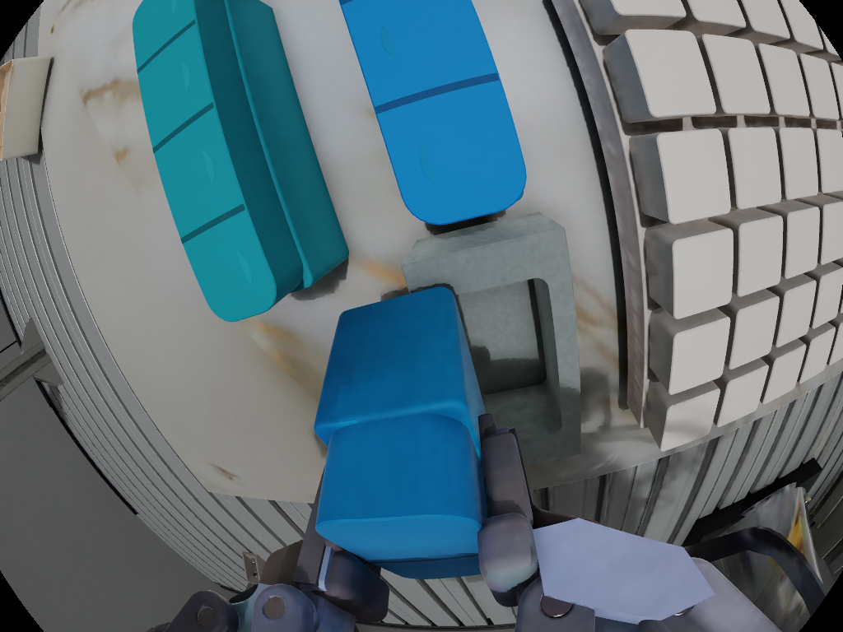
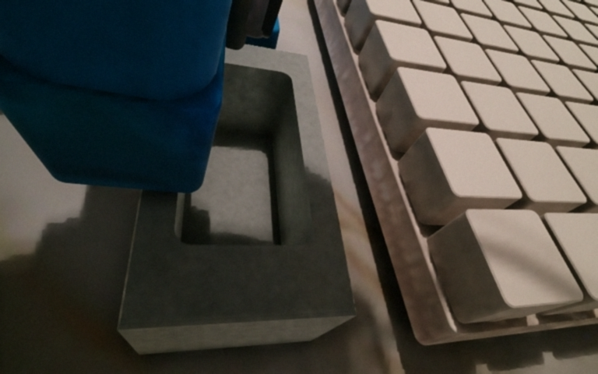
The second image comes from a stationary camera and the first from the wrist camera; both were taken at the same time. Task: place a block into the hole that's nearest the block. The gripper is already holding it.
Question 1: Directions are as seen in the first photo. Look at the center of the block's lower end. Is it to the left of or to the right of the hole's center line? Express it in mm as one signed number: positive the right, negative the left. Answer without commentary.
-29
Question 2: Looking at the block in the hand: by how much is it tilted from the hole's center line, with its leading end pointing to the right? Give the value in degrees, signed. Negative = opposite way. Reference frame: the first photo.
-7
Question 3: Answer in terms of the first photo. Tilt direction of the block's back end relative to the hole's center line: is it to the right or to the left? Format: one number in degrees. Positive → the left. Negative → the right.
-7
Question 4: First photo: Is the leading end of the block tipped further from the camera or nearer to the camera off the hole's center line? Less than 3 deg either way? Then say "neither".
Nearer
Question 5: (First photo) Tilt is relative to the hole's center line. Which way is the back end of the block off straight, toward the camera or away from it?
Away from the camera, by 12°.
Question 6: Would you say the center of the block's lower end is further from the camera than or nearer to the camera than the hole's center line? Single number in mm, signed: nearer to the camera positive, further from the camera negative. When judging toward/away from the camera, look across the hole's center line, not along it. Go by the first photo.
5
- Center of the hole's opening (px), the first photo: (510, 375)
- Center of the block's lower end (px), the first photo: (424, 378)
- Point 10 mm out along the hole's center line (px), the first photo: (513, 392)
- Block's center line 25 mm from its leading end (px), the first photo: (425, 446)
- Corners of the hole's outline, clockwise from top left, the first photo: (438, 298), (546, 275), (562, 431), (479, 446)
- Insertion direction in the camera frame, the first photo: [0.12, -0.42, 0.90]
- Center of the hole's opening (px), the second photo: (245, 139)
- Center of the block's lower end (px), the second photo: (147, 73)
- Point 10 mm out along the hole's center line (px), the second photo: (250, 114)
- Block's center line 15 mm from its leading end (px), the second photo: (144, 32)
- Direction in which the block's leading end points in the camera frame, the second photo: [-0.35, 0.32, 0.88]
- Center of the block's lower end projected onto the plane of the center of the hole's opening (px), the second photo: (150, 100)
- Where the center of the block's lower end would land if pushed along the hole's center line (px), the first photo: (427, 362)
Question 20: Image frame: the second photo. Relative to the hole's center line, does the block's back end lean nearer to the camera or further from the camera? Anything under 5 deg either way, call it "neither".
Nearer
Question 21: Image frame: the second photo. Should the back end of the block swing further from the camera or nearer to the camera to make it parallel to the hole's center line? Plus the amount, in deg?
14 deg further
